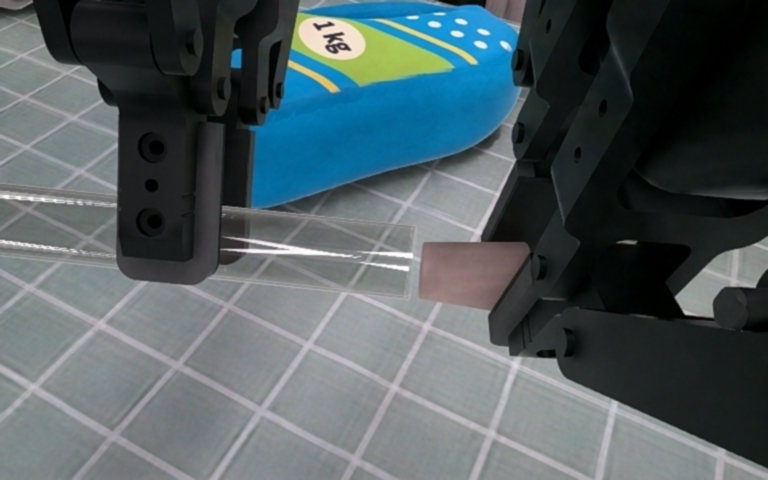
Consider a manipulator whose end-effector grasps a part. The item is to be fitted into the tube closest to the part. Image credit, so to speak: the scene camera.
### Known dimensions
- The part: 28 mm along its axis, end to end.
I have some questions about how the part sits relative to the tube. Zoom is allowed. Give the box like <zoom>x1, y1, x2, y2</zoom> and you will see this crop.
<zoom>380, 180, 550, 350</zoom>
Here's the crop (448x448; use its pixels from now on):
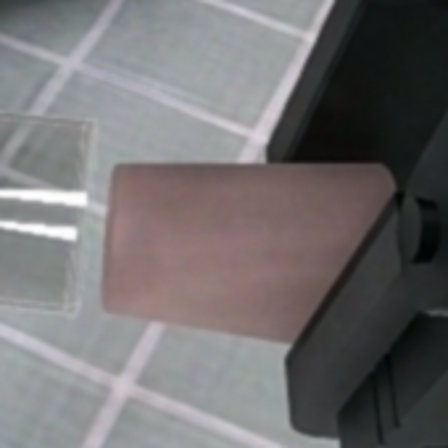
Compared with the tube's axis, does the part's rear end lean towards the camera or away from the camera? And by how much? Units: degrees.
0°
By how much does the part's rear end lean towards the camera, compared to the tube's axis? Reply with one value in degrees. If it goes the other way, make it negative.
0
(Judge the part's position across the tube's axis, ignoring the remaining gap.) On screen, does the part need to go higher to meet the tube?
Yes
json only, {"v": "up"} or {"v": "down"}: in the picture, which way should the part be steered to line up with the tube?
{"v": "up"}
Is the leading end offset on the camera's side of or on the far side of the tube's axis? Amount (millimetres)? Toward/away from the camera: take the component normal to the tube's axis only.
Can't tell exactly from this view: probably between 10 mm to the camera's side and 20 mm to the far side. I'd look again from closer, or from another side.
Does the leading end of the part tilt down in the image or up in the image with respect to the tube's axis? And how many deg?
down, 1°
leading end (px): (106, 237)
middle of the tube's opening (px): (87, 218)
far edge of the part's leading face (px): (103, 236)
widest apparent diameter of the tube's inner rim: 173 px
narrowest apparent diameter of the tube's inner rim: 6 px
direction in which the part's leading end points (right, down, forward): [-1.00, -0.08, 0.03]
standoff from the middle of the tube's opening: 2 mm
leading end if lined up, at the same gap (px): (112, 221)
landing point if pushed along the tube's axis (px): (82, 235)
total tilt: 1°
